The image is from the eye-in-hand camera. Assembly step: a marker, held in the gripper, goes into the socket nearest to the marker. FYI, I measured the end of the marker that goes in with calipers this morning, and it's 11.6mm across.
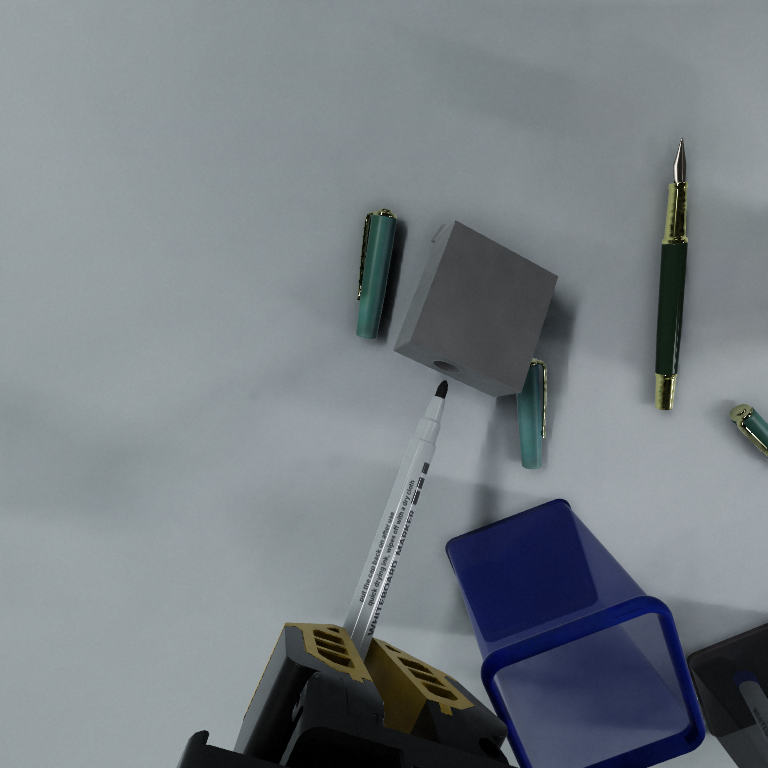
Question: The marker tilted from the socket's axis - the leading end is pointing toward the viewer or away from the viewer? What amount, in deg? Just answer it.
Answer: 1.2° away

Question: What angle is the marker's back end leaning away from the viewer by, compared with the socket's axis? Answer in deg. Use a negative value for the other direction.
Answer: -1.2

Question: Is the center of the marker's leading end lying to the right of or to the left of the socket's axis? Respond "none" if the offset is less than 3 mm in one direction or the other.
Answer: none

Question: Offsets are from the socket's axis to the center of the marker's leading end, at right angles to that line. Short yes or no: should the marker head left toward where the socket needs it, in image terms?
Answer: Yes
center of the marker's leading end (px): (445, 380)
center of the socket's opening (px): (446, 366)
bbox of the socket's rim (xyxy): [433, 360, 459, 372]
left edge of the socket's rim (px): (433, 362)
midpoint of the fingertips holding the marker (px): (350, 645)
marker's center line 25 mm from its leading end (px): (427, 433)
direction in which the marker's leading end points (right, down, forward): [0.35, -0.91, 0.23]
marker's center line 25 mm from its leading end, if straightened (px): (426, 433)
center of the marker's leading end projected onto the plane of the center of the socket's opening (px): (450, 368)
